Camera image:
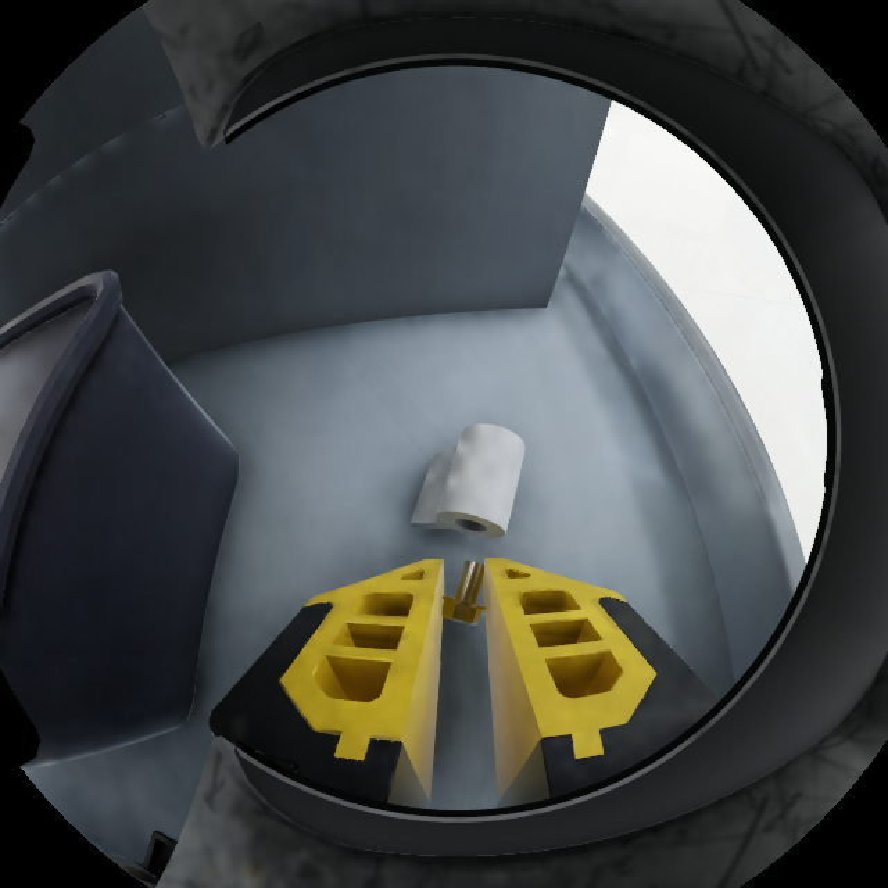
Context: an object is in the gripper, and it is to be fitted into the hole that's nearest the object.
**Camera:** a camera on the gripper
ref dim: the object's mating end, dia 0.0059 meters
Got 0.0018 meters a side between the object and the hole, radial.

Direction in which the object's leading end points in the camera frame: [0.28, -0.88, 0.37]
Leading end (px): (475, 563)
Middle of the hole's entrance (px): (470, 525)
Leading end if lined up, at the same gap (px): (461, 558)
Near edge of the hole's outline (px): (471, 520)
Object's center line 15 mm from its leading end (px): (460, 615)

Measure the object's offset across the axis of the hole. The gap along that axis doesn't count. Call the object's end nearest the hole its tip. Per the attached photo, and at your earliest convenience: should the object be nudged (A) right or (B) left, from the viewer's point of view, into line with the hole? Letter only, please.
B

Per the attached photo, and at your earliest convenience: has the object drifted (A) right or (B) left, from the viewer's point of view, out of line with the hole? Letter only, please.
A
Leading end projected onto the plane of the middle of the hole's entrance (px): (484, 531)
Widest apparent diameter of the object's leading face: 22 px
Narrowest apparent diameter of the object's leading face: 2 px
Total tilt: 5°
